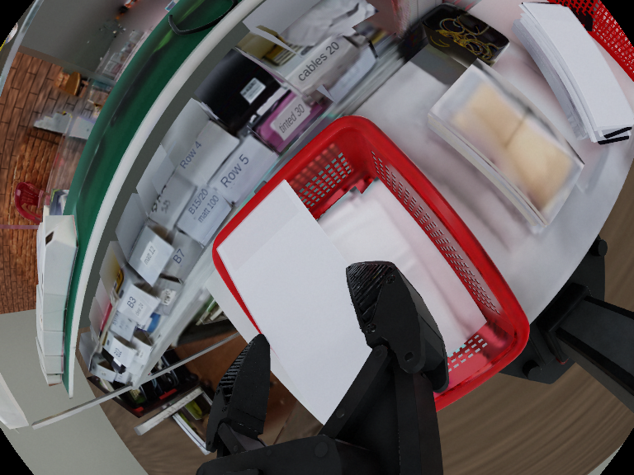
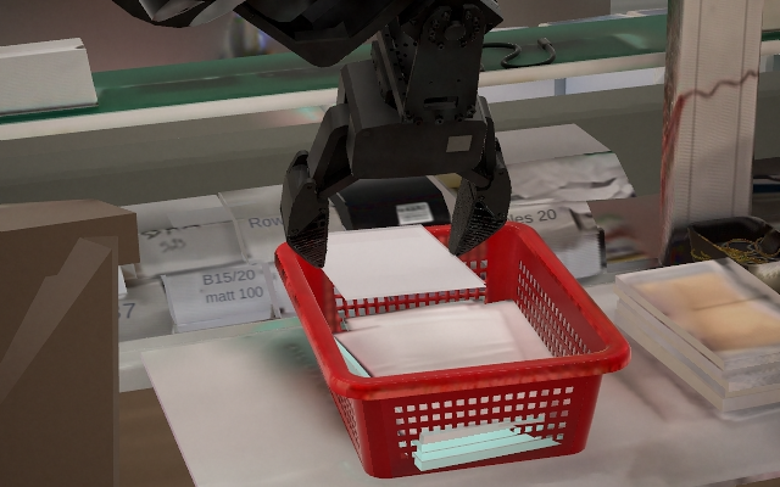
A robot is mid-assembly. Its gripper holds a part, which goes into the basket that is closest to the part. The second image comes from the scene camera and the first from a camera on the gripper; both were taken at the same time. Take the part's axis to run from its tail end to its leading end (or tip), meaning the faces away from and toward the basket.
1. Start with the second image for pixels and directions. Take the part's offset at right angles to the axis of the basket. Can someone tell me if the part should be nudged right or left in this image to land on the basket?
It should be nudged right.
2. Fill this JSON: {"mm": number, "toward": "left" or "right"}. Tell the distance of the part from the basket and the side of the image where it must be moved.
{"mm": 36.5, "toward": "right"}
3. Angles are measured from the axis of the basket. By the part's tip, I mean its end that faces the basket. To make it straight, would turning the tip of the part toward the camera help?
No
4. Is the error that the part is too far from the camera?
Yes
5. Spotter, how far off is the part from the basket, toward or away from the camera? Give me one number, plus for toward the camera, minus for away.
-14.5 mm
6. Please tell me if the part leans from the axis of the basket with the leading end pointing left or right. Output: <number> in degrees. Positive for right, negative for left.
1
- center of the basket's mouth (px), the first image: (363, 299)
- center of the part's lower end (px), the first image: (304, 306)
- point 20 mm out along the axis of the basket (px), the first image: (358, 306)
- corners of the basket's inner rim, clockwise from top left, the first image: (218, 251), (351, 121), (524, 338), (361, 436)
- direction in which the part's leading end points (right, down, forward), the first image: [0.40, 0.11, 0.91]
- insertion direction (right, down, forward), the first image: [0.33, 0.00, 0.95]
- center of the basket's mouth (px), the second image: (442, 294)
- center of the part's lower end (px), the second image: (386, 260)
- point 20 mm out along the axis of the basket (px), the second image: (442, 266)
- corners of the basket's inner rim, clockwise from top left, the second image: (290, 247), (515, 224), (618, 349), (353, 380)
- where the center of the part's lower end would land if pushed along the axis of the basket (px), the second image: (387, 287)
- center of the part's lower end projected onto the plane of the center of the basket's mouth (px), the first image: (313, 300)
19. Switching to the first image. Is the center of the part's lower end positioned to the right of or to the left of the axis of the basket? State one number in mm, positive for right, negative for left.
-39.1
